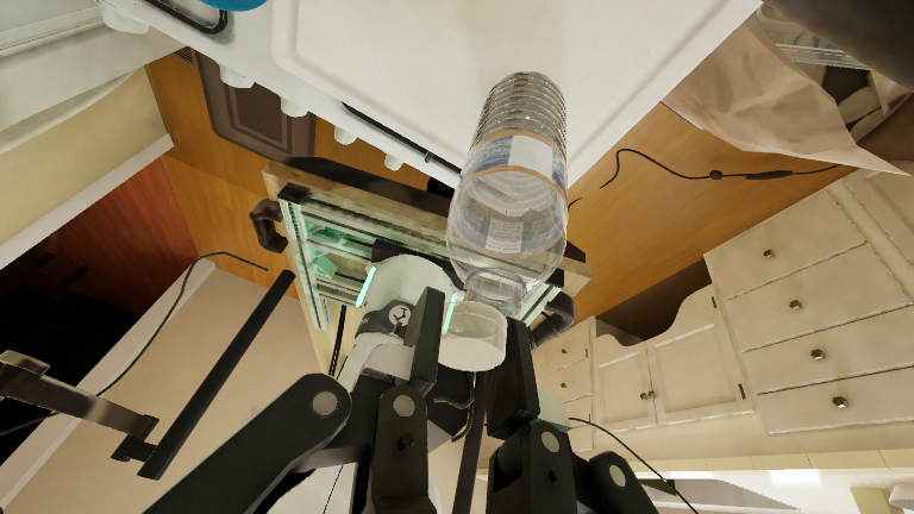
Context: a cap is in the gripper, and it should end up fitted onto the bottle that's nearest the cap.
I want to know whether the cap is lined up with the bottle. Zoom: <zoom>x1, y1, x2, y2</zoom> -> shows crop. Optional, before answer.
<zoom>350, 150, 570, 370</zoom>
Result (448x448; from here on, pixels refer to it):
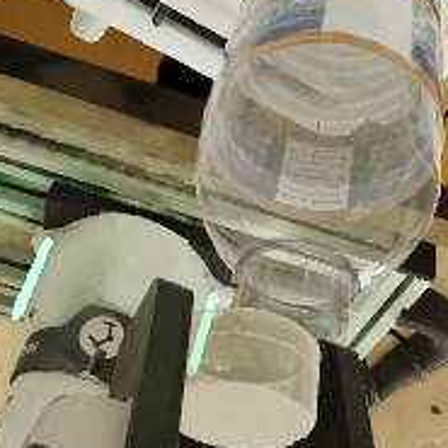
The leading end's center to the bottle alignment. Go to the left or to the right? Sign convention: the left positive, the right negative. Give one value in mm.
-8.1
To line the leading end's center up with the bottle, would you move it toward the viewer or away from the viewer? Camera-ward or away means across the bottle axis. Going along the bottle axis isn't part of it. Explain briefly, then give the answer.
Leading end at (243, 350), bottle at (289, 324)
Gap along the axis ≈ 17.5 mm
Pushed straight on, it lands at (259, 273)
Its miss has a component of 44.2 px toward the viewer
Scale that way ≈ 2.72 px/mm
Offset = 44.2 / 2.72 = 16.2 mm
Answer: away
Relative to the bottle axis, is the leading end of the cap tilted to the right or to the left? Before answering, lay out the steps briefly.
Leading end at (243, 350)
10 mm back along its center line: (237, 401)
If it were straight, that would be at (232, 401)
The difference has a component of 5.2 px to the right
At about 5.87 px/mm, that's 5.2 / 5.87 = 0.9 mm
Its back end leans asin(0.9 / 10) = 5° that way, so its leading end points to the left
Answer: left
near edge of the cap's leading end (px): (248, 307)
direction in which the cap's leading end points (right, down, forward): [0.12, -0.74, 0.66]
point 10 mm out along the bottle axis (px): (283, 365)
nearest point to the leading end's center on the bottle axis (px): (277, 398)
